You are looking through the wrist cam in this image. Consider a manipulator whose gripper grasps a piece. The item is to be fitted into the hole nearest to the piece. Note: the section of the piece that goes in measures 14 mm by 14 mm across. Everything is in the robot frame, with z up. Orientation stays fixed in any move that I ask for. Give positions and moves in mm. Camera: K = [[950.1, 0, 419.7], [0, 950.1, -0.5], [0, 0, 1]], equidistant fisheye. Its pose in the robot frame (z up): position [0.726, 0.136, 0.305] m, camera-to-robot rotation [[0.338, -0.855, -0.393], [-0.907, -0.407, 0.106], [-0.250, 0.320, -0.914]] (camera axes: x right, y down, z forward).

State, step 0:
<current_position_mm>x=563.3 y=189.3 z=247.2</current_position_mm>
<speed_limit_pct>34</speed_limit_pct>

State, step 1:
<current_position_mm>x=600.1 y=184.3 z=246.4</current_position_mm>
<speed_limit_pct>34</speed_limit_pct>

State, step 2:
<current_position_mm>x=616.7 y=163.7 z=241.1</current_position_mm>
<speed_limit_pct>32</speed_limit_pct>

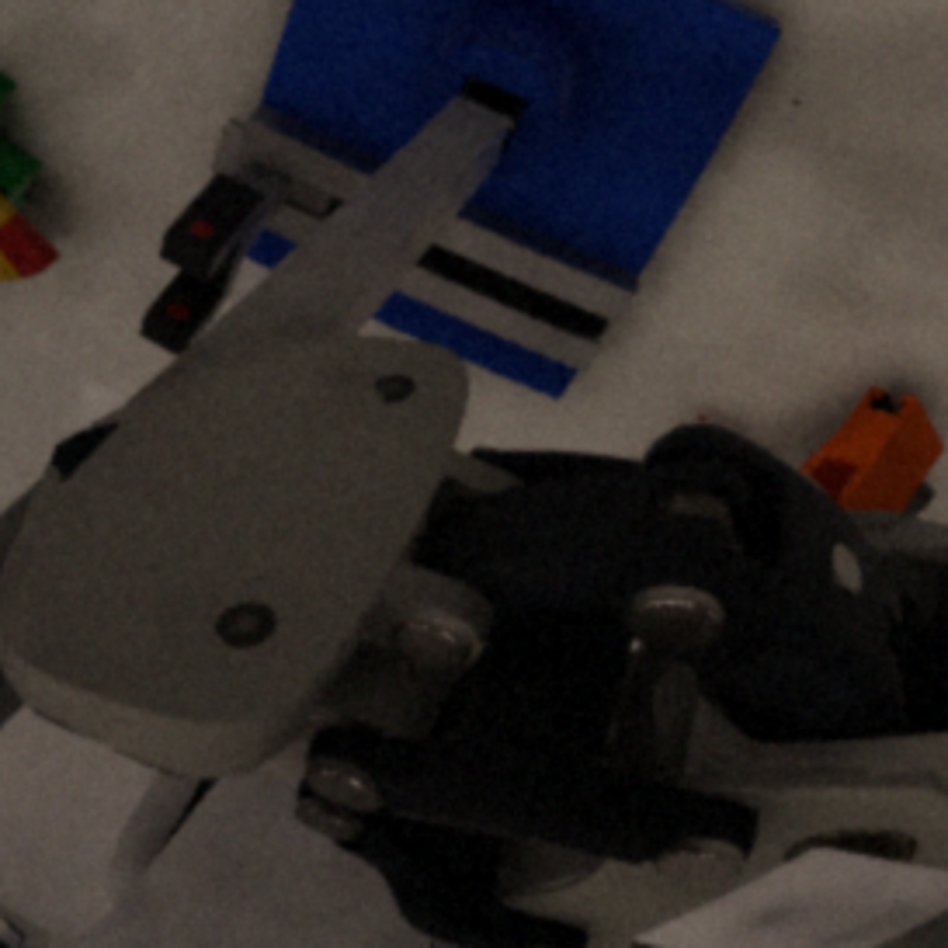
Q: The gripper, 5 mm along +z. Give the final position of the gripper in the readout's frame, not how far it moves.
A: x=616.7 y=163.7 z=246.1
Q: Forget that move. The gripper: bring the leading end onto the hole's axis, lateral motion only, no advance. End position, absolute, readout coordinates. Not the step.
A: x=616.6 y=163.2 z=241.1
